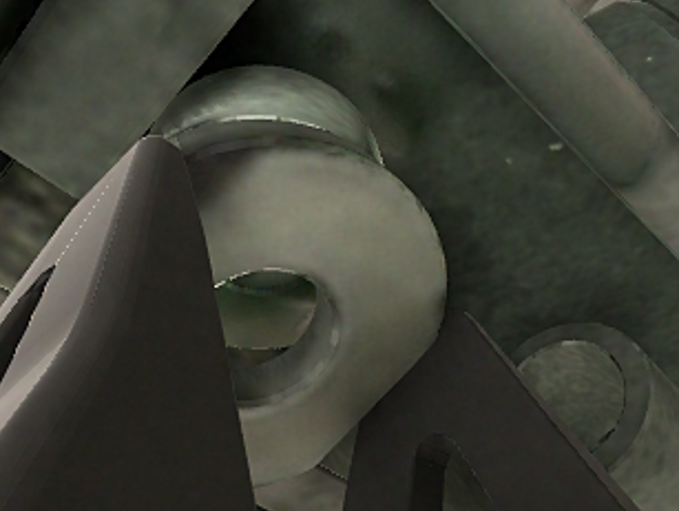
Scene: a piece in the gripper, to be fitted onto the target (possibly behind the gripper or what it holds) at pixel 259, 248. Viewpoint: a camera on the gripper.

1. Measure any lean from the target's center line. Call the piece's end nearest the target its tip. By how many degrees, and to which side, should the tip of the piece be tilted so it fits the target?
15° to the right
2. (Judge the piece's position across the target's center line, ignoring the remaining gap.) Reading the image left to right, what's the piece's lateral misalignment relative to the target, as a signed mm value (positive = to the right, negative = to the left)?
-1.4 mm
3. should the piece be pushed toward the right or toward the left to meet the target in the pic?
toward the right
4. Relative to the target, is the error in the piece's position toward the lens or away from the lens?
Toward the lens
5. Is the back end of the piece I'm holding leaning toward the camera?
Yes.
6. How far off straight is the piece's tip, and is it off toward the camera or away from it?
7°, away from the camera
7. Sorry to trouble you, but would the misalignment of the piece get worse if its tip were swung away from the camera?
Yes
